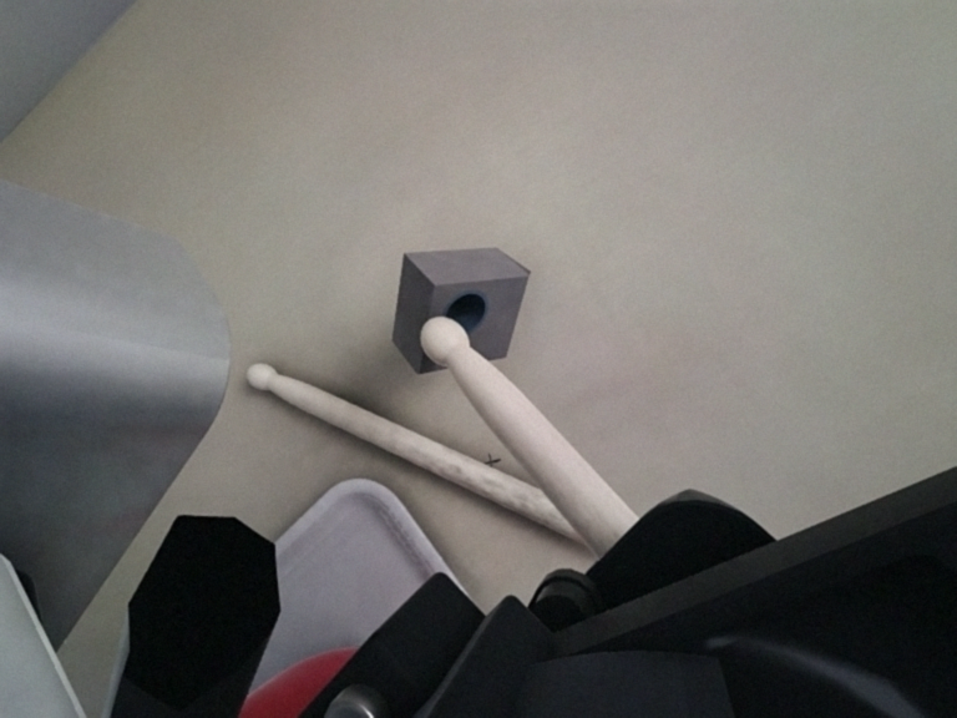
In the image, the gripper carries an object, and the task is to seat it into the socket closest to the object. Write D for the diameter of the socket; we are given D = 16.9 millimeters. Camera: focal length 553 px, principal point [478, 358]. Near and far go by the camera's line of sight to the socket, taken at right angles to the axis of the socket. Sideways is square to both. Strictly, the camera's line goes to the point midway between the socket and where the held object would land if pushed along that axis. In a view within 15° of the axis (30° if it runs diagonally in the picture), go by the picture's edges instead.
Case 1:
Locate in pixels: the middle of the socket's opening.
[465, 314]
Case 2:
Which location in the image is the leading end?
[429, 324]
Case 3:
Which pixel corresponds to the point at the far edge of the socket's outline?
[475, 325]
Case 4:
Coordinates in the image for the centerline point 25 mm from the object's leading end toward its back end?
[469, 370]
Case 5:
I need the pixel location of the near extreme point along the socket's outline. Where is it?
[454, 301]
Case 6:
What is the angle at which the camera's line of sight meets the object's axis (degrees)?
51
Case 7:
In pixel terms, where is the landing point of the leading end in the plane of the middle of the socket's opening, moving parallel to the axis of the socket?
[426, 320]
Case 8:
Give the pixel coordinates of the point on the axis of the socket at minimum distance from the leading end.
[469, 318]
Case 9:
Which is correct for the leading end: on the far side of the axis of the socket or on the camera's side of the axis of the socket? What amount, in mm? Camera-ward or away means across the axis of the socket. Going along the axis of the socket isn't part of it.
11.1 mm to the camera's side
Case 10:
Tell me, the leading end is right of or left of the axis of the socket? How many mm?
11.9 mm left
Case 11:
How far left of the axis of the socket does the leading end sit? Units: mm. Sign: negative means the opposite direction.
+11.9
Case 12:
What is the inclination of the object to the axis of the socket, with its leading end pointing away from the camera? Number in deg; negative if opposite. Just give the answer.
-7
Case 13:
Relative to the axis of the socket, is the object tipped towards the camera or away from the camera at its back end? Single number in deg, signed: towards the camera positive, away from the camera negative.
-7
